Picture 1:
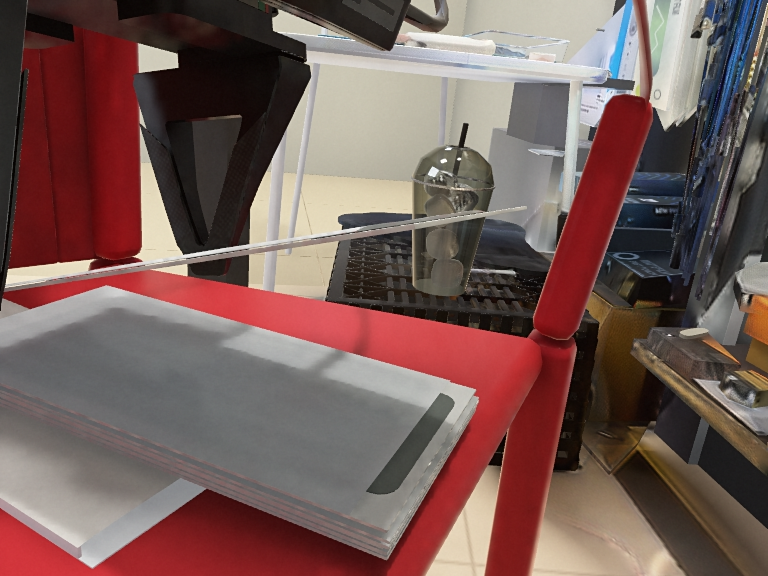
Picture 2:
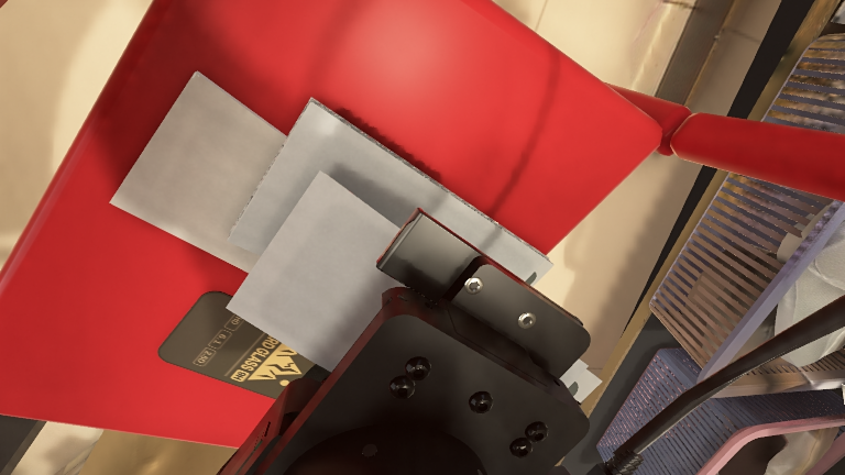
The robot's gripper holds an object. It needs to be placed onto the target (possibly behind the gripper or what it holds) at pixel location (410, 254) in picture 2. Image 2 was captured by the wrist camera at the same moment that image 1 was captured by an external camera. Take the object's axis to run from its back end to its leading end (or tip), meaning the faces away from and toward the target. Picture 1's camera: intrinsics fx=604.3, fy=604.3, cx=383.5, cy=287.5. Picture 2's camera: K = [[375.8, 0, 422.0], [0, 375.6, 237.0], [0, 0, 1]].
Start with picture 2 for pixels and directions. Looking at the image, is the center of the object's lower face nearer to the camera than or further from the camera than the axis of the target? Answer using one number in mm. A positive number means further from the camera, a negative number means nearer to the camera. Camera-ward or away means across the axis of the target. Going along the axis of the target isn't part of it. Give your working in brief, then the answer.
Picture 2: leading end at (422, 344), target at (410, 254)
Picture 1: leading end at (188, 262), target at (197, 365)
Let g be the gap along the axis, d the offset away from picture 2's camera, and s the offset to the right in picture 2
s ≈ -7.4 mm
In picture 2 it looks 46.2 mm out along the axis: 0.57 g + 0.82 d + 0.02 s = 46.2
In picture 1 it looks 29.3 mm out along the axis: 0.9 g - 0.44 d + 0.08 s = 29.3
Solving: g = 45.4 mm, d = 25.0 mm
Final answer: 25.0
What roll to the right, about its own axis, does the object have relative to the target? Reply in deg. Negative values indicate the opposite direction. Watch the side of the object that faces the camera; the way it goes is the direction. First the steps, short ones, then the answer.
Across its leading end, its midline runs from (275, 242) to (548, 431)
Matched to the target, that would run from (272, 247) to (552, 428)
So it's rolled about 2° to the right
Final answer: 2
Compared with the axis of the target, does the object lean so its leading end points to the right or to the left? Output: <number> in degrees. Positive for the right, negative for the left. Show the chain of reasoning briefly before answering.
Leading end at (422, 344)
10 mm back along its center line: (423, 356)
If it were straight, that would be at (427, 360)
The difference has a component of 2.4 px to the left
At about 2.05 px/mm, that's 2.4 / 2.05 = 1.2 mm
Its back end leans asin(1.2 / 10) = 7° that way, so its leading end points to the right
Final answer: 7
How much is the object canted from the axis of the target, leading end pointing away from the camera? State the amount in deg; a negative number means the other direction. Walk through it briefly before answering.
Leading end at (422, 344)
10 mm back along its center line: (423, 356)
If it were straight, that would be at (427, 360)
The difference has a component of 4.3 px nearer to the camera
At about 1.37 px/mm, that's 4.3 / 1.37 = 3.1 mm
Its back end leans asin(3.1 / 10) = 18° that way, so its leading end points further from the camera
Final answer: 18
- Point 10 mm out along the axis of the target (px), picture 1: (197, 338)
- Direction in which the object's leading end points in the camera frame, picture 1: [0.15, 0.98, 0.10]
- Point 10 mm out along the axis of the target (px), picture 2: (413, 264)
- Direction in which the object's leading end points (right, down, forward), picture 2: [-0.02, -0.26, 0.97]
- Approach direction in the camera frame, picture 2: [-0.21, -0.51, 0.84]
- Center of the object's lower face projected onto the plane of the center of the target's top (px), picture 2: (407, 289)
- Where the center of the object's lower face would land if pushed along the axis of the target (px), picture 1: (188, 402)
